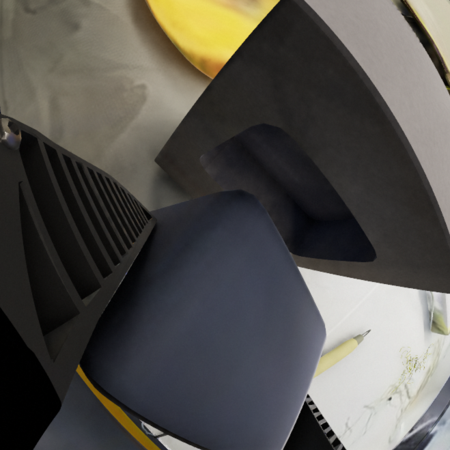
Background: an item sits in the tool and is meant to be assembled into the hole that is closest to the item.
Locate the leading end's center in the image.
(233, 278)
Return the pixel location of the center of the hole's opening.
(283, 208)
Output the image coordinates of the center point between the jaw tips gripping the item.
(189, 312)
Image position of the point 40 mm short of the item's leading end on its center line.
(157, 381)
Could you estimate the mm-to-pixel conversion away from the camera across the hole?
1.1
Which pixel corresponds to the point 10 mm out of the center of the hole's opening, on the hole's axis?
(268, 230)
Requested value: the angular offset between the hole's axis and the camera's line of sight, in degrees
65.8°
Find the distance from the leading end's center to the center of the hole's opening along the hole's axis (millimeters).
30 mm
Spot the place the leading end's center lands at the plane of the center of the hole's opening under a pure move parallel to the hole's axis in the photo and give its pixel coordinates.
(284, 208)
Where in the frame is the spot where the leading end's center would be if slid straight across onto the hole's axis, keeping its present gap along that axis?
(232, 278)
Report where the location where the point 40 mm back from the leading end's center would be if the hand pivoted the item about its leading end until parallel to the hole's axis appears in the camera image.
(156, 370)
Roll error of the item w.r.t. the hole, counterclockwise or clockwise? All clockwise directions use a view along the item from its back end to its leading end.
clockwise
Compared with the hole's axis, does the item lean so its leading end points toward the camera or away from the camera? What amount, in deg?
away, 23.5°
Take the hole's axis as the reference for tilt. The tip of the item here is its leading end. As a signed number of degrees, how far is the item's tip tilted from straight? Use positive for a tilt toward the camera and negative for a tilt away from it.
-23.5°
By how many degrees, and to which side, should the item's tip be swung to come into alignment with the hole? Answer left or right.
3.0 degrees, right
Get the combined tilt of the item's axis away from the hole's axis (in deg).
23.6°
